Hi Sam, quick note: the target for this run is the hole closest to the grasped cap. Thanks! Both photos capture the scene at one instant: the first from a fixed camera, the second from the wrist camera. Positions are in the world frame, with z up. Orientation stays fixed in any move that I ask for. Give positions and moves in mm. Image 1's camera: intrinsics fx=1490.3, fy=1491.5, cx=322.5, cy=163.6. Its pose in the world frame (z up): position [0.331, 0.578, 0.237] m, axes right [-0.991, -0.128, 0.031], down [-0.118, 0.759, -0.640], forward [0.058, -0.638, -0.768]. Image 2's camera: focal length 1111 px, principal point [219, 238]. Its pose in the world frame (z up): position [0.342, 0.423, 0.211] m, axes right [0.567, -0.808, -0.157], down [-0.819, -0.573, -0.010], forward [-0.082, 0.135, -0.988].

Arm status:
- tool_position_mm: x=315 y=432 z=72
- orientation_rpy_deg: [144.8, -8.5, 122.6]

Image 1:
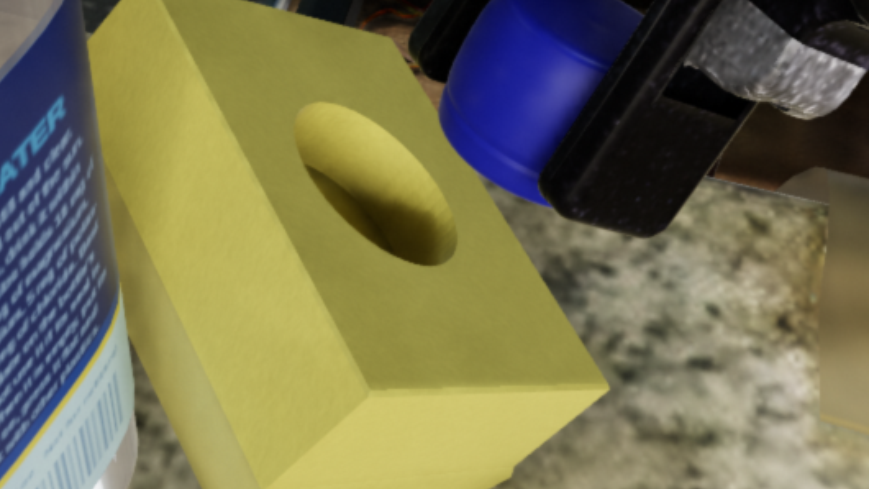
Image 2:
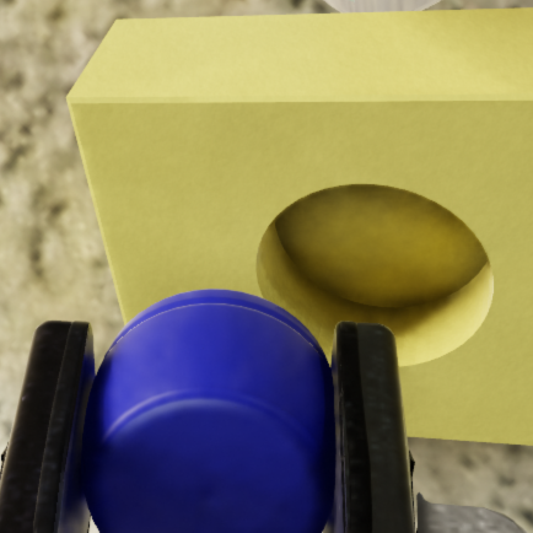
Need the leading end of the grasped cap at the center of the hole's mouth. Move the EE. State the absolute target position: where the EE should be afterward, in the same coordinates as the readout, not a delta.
x=337 y=424 z=51
